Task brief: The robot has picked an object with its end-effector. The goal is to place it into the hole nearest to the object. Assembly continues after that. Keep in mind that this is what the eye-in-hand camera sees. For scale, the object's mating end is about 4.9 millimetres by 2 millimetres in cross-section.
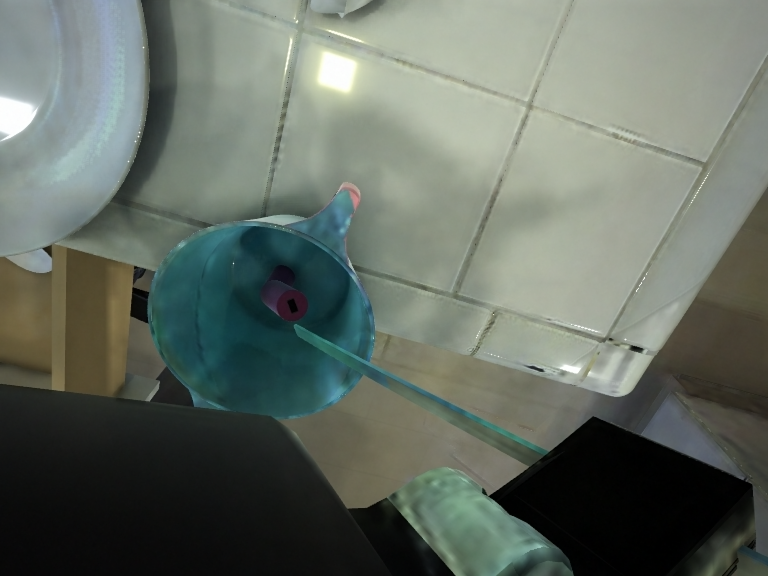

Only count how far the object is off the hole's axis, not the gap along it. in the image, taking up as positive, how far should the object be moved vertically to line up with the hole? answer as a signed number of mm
+3.2 mm

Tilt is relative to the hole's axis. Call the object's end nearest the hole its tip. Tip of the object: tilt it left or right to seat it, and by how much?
Right by 6°

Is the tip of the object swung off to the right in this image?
No.

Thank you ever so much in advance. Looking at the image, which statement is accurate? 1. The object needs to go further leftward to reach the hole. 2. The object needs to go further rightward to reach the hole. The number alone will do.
2

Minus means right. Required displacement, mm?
-6.6 mm

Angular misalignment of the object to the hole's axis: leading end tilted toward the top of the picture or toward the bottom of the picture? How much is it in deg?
1° down
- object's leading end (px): [296, 329]
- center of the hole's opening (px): [292, 305]
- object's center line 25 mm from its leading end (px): [325, 344]
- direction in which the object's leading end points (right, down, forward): [-0.53, -0.11, 0.84]
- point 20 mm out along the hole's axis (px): [305, 314]
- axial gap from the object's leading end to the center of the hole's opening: 30.5 mm
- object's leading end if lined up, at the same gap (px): [313, 319]
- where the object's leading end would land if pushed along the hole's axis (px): [277, 314]
